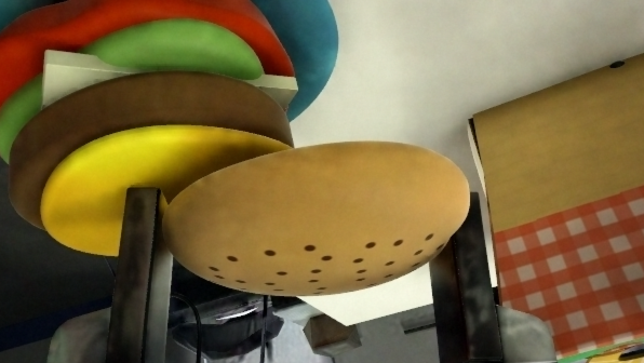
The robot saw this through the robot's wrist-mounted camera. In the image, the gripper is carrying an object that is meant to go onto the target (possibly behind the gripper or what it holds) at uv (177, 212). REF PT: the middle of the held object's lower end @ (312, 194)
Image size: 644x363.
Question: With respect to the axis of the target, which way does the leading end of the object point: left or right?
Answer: right

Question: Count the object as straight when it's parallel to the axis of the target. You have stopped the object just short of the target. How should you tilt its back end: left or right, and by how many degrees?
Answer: Right, 6°

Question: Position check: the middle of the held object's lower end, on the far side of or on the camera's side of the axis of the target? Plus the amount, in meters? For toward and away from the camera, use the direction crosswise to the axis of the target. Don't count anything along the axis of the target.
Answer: 0.0098 m to the camera's side

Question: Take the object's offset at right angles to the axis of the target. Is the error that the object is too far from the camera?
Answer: No

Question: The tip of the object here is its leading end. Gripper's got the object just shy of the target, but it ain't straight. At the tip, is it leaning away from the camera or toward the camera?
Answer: Toward

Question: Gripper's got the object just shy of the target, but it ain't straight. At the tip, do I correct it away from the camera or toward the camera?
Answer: Away
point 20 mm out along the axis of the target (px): (189, 291)
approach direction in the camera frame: [-0.22, -0.91, 0.36]
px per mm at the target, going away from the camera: 1.6
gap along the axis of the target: 0.0058 m
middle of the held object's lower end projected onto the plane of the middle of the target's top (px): (306, 171)
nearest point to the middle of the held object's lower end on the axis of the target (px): (181, 234)
